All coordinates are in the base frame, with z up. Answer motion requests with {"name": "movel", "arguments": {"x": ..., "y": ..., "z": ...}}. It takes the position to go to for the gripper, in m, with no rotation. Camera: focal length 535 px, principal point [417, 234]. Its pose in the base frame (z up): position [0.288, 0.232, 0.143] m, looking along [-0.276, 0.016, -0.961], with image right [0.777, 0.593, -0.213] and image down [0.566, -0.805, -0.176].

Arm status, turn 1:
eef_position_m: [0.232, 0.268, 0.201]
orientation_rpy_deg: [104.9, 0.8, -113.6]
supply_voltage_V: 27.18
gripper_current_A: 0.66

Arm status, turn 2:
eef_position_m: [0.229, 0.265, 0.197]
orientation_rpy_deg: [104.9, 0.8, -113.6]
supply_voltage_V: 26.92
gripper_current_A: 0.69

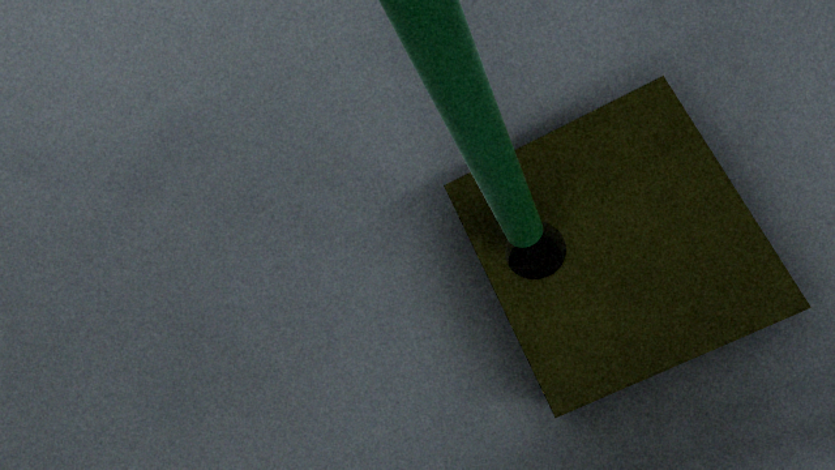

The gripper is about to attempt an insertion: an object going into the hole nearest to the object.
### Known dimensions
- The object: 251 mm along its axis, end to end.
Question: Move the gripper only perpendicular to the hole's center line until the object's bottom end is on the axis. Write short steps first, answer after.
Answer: Now at [0.229, 0.265, 0.197]
Move by [0.004, -0.002, 0.000]
x: 0.229 + 0.004 = 0.233
y: 0.265 - 0.002 = 0.263
z: 0.197 + 0.000 = 0.197
=> {"name": "movel", "arguments": {"x": 0.233, "y": 0.263, "z": 0.197}}
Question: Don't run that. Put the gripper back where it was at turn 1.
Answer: {"name": "movel", "arguments": {"x": 0.232, "y": 0.268, "z": 0.201}}
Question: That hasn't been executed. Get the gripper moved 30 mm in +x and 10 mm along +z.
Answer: {"name": "movel", "arguments": {"x": 0.259, "y": 0.265, "z": 0.207}}
